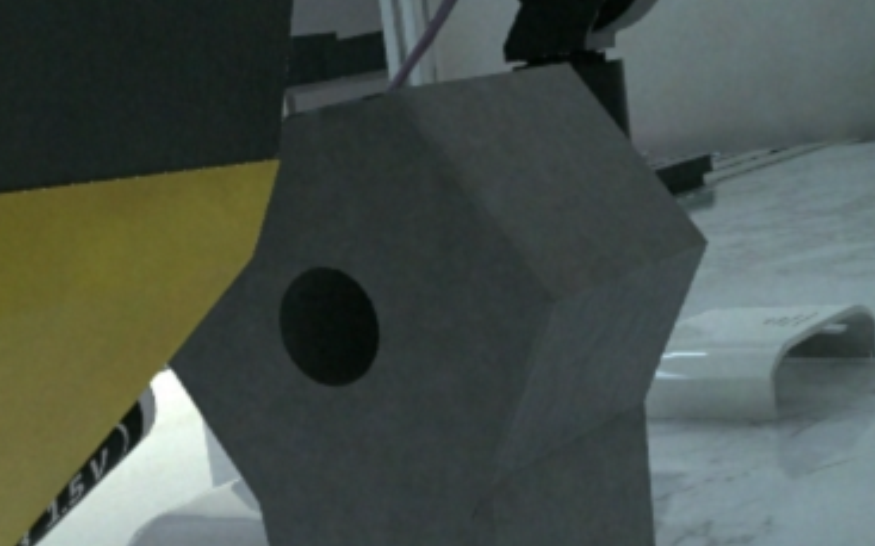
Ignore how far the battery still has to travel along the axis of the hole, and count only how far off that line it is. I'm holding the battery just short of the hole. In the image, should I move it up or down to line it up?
down
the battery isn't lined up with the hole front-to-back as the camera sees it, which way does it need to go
forward, toward the camera
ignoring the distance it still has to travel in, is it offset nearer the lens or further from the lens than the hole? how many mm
further from the lens, 3.0 mm
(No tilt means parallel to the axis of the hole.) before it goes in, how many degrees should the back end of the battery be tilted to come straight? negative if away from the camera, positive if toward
-5°
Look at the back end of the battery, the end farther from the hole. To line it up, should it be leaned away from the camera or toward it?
Away
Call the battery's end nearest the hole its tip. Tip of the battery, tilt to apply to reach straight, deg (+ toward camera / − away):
5°
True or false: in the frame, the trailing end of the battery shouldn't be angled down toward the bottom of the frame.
True
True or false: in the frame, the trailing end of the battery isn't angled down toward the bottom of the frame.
False
